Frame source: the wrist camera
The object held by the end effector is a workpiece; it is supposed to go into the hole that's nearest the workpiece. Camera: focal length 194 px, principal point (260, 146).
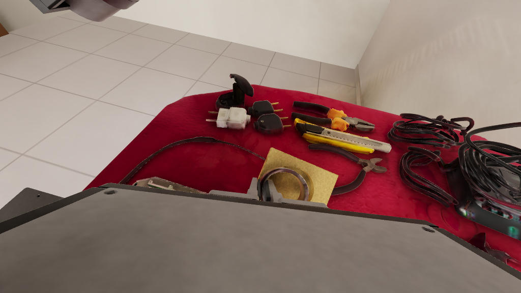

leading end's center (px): (281, 188)
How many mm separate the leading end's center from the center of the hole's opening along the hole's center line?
Can't tell exactly when looking along the axis: roughly 1 to 21 mm. A look from the side would help.
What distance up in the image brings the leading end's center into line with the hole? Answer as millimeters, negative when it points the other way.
+0.2
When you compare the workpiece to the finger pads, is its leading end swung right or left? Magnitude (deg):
0 degrees
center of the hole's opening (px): (290, 188)
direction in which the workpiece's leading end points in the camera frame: [-0.03, 0.03, 1.00]
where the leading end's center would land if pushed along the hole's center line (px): (280, 188)
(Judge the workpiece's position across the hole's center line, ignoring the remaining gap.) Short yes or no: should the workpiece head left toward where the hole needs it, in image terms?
No
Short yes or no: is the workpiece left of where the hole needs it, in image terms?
Yes
